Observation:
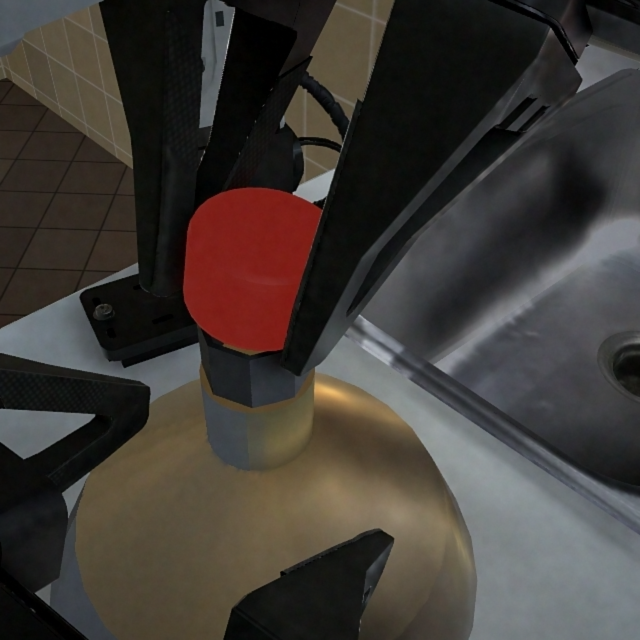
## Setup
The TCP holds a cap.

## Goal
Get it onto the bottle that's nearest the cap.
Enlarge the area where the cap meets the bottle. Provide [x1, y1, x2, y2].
[160, 200, 370, 410]
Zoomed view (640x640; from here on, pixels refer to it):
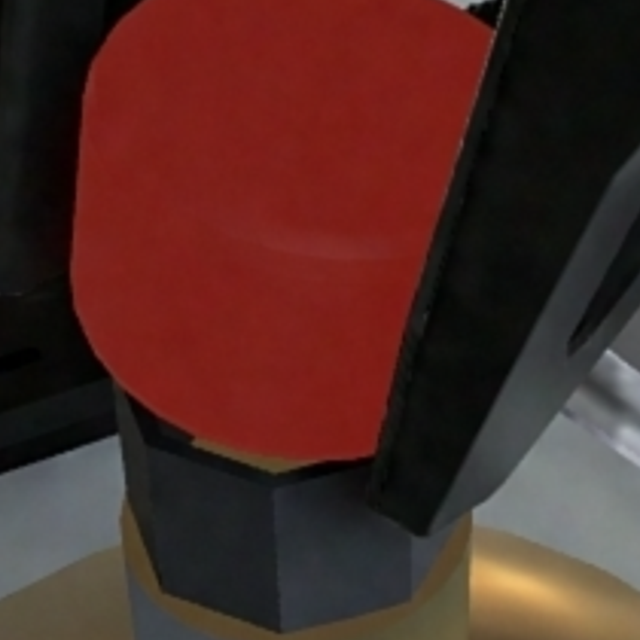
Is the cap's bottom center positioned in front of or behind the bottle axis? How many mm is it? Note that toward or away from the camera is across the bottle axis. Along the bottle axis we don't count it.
0 mm
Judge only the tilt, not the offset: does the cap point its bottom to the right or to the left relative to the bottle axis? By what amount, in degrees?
Left, 9.1°
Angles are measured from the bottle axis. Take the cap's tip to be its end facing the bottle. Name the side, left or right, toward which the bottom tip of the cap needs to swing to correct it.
right
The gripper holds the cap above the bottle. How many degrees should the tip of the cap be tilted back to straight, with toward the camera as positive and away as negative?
+2.8°
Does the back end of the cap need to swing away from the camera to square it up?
Yes
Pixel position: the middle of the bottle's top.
(288, 357)
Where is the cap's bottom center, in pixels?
(292, 307)
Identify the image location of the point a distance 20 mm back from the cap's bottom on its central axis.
(329, 94)
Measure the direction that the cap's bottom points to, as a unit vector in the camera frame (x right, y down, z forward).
[-0.18, 0.69, 0.70]
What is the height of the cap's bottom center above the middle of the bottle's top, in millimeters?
5 mm
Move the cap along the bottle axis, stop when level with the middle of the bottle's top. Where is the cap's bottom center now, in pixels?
(295, 358)
